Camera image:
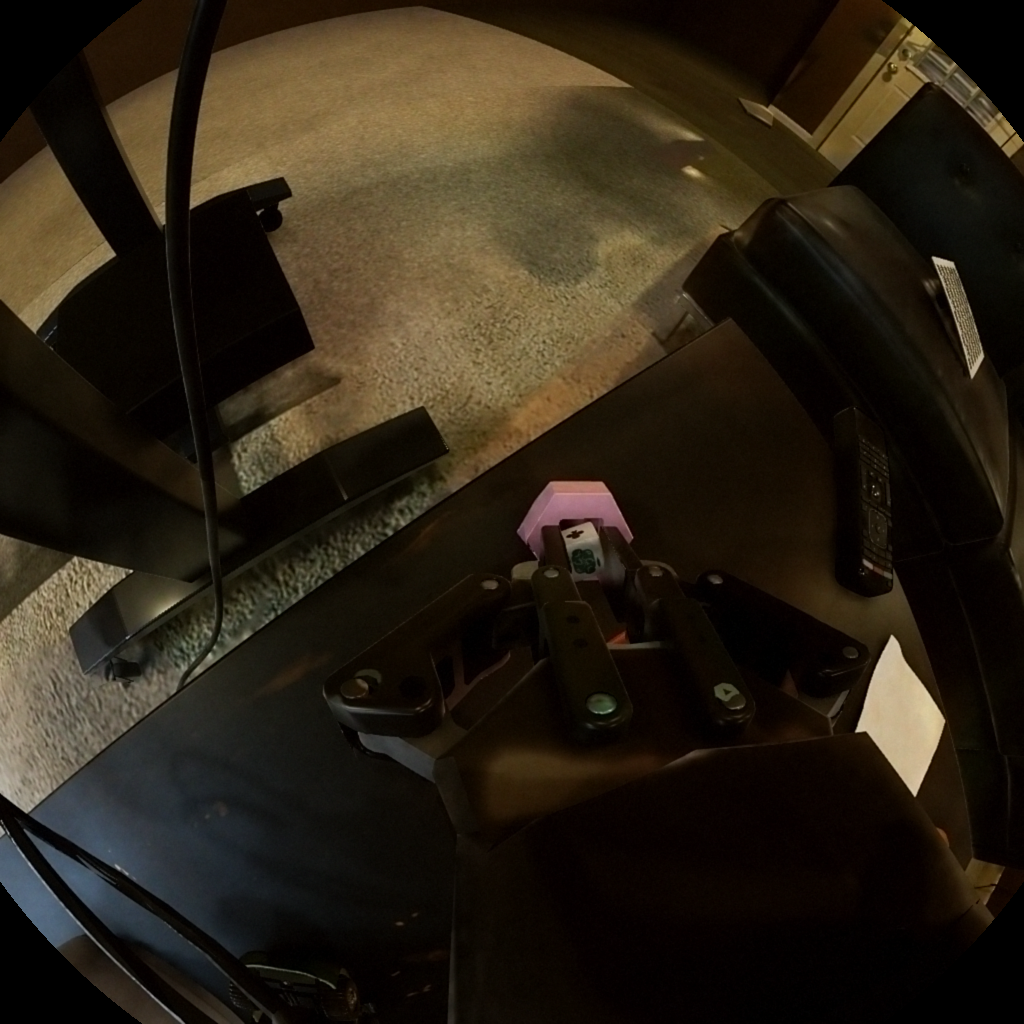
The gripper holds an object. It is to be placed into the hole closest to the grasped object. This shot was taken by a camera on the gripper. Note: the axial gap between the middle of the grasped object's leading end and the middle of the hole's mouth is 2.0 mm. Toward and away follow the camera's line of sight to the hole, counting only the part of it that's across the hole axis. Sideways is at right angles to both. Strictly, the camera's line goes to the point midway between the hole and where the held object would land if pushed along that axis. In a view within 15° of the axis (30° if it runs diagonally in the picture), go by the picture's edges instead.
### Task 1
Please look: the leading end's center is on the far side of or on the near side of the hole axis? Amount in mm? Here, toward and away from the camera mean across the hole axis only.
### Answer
0 mm
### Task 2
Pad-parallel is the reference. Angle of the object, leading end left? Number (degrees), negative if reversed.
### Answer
-1
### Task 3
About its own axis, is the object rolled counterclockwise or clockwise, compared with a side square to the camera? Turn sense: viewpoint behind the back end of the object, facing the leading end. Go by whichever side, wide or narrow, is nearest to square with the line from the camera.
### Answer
Clockwise
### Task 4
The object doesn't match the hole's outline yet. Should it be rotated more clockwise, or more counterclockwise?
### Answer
It should be rotated more clockwise.
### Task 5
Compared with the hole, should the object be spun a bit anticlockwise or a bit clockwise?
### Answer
clockwise
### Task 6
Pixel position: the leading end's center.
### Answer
[577, 543]
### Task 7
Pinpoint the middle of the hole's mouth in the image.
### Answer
[580, 539]
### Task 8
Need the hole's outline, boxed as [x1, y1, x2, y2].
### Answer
[557, 518, 604, 560]
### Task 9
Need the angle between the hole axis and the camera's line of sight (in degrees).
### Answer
25
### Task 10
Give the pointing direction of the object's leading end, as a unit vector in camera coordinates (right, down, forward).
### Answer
[-0.01, -0.36, 0.93]
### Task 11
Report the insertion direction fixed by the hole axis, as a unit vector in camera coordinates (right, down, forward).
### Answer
[-0.01, -0.34, 0.94]
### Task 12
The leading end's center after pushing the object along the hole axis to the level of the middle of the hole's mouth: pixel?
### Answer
[576, 541]
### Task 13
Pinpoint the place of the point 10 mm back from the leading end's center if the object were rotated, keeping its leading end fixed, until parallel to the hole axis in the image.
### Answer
[580, 554]
